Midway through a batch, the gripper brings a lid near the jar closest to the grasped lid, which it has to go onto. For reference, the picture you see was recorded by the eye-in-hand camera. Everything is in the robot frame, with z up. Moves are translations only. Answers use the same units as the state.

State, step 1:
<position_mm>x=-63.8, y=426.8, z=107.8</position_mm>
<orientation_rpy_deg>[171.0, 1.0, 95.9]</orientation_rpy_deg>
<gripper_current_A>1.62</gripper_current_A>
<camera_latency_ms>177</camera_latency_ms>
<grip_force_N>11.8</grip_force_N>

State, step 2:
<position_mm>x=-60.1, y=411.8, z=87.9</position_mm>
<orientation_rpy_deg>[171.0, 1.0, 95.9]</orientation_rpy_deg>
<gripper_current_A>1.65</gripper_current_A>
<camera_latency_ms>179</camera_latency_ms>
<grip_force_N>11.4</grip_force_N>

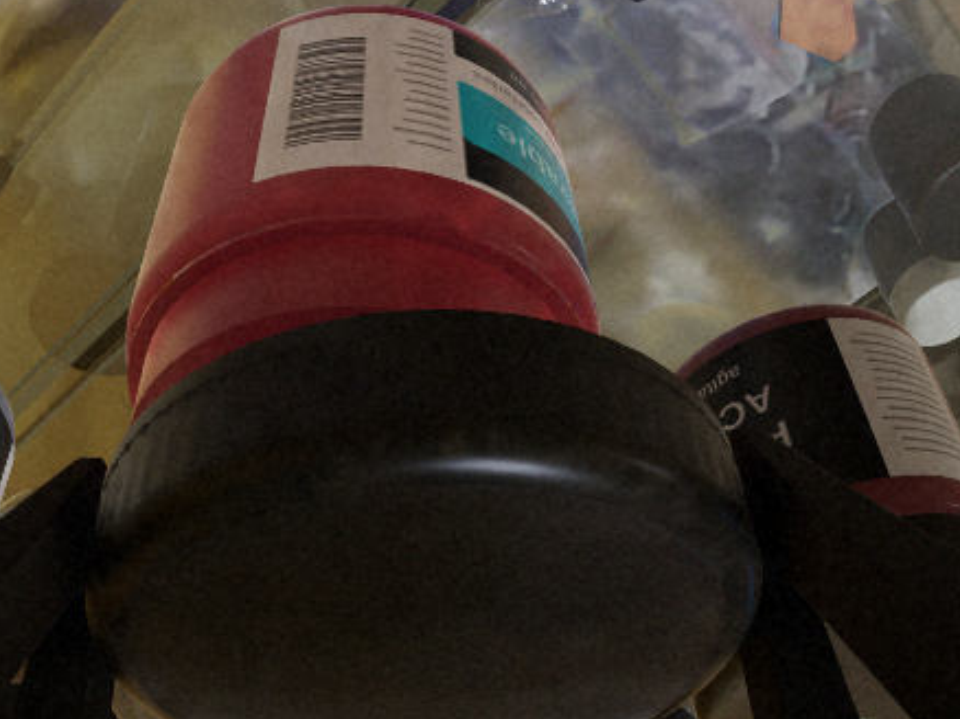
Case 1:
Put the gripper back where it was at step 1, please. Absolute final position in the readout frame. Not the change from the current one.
x=-63.8, y=426.8, z=107.8
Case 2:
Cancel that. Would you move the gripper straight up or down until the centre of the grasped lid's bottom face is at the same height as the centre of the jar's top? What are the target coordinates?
x=-60.1, y=411.8, z=66.9
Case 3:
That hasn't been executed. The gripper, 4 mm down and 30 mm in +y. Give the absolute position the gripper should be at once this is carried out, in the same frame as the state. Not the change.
x=-60.1, y=441.8, z=83.9
